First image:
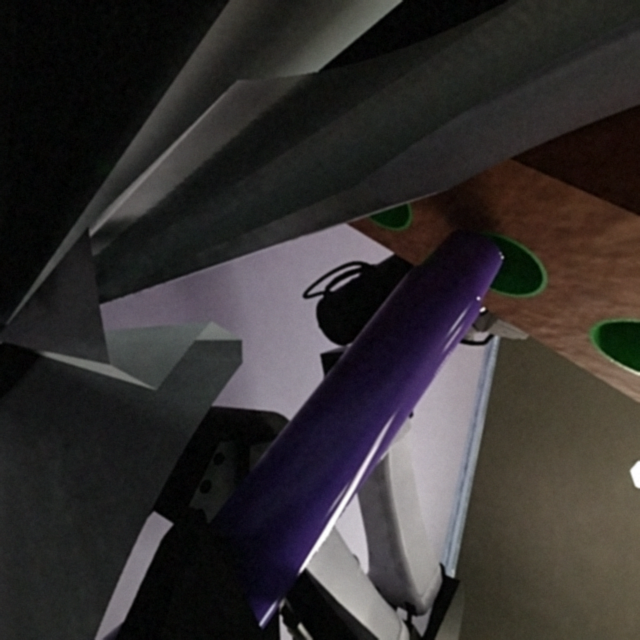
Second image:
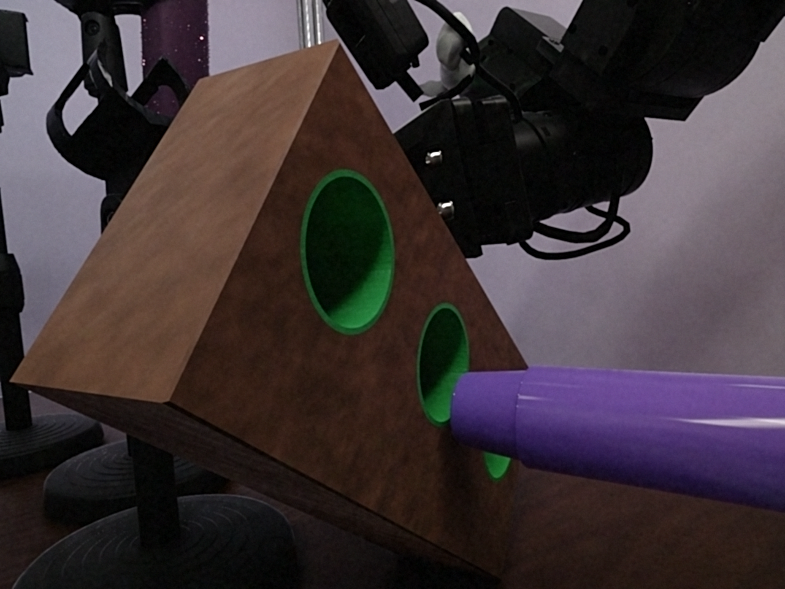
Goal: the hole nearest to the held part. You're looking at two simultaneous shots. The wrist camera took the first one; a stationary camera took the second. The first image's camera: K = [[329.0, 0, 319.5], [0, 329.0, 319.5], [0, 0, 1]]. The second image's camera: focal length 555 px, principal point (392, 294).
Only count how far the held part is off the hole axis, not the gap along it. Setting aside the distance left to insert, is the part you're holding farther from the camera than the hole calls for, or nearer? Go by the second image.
Farther

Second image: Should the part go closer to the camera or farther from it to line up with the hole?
Closer

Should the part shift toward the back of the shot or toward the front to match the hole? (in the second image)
Toward the front

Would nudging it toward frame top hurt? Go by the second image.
No

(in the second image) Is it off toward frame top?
No

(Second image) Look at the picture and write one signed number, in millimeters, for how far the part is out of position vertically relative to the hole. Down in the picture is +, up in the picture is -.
+14 mm
